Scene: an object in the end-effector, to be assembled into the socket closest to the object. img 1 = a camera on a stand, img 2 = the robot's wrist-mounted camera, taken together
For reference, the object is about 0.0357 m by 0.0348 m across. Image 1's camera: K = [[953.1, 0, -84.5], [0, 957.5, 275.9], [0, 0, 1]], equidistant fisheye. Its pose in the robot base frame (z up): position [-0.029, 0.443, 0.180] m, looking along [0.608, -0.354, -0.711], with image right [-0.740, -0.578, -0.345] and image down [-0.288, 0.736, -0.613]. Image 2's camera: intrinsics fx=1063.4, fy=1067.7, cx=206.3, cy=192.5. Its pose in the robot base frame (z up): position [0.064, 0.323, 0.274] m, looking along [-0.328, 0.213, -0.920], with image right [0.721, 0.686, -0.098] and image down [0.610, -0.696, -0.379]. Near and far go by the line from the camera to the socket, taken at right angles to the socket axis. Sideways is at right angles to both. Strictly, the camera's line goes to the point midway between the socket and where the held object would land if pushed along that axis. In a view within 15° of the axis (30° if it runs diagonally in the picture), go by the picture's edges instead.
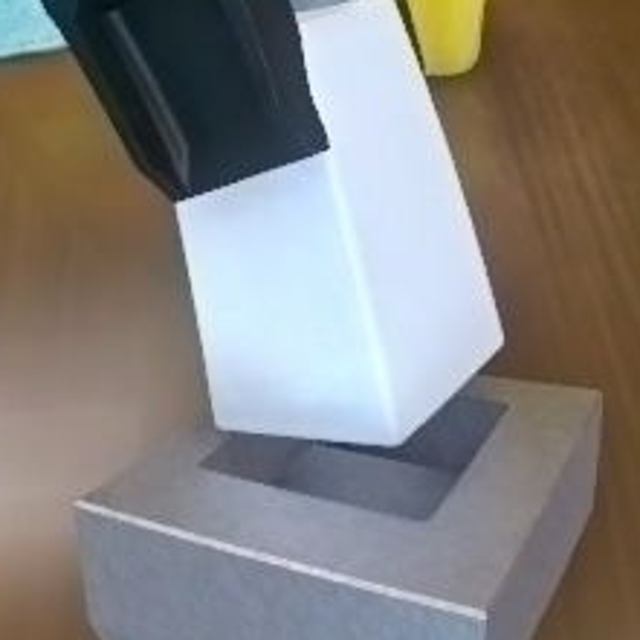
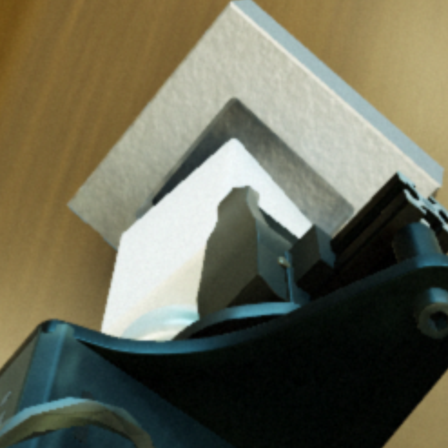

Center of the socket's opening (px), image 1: (360,435)
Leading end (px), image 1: (363,389)
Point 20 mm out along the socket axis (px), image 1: (356,307)
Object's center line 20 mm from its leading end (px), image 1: (334,264)
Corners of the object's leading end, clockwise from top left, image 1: (209,433), (337,344), (509,342), (399,450)
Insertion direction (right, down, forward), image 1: [0.19, 0.95, 0.24]
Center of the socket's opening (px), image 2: (242,212)
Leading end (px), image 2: (227,244)
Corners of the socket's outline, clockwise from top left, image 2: (232,95), (360,207), (250,325), (130,217)
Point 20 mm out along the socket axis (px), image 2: (222,234)
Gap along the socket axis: 5 mm
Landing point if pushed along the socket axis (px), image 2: (232,238)
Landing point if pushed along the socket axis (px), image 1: (364,416)
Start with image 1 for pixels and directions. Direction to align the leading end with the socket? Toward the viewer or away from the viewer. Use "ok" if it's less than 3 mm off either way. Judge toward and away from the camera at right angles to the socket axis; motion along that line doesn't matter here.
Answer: Toward
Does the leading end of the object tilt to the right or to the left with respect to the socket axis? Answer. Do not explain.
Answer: Right
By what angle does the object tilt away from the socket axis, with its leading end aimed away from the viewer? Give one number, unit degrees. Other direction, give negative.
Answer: -3
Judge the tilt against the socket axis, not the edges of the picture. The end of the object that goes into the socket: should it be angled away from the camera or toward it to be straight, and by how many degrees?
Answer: Away from the camera, 3°
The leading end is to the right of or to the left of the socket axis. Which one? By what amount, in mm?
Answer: 1 mm right
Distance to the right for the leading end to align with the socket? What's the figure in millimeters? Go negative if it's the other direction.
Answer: -1
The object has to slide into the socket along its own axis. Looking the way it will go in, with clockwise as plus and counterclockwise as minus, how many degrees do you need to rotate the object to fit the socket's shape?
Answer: -8°
